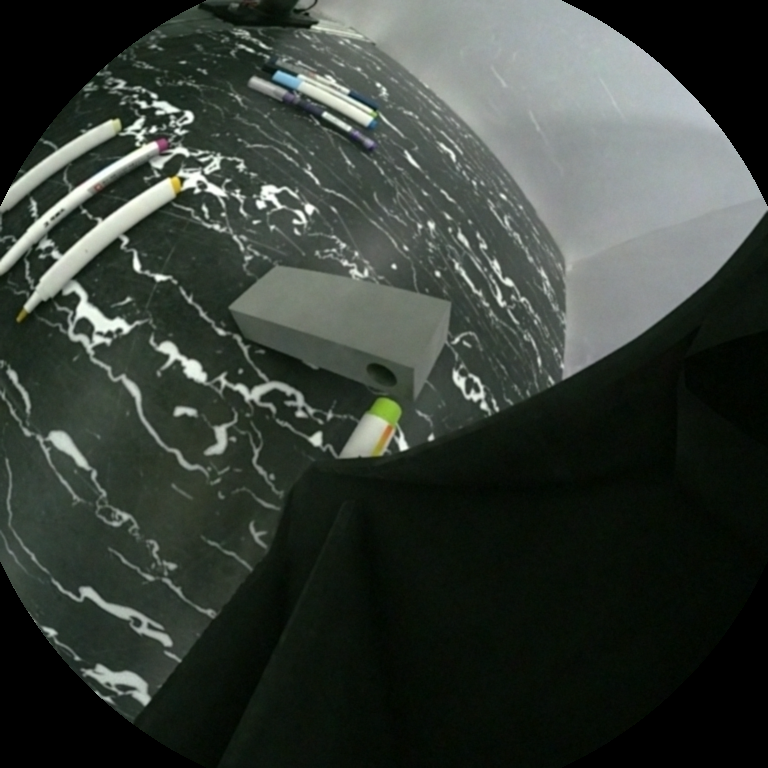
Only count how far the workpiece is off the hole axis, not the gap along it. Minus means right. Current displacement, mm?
-7.4 mm
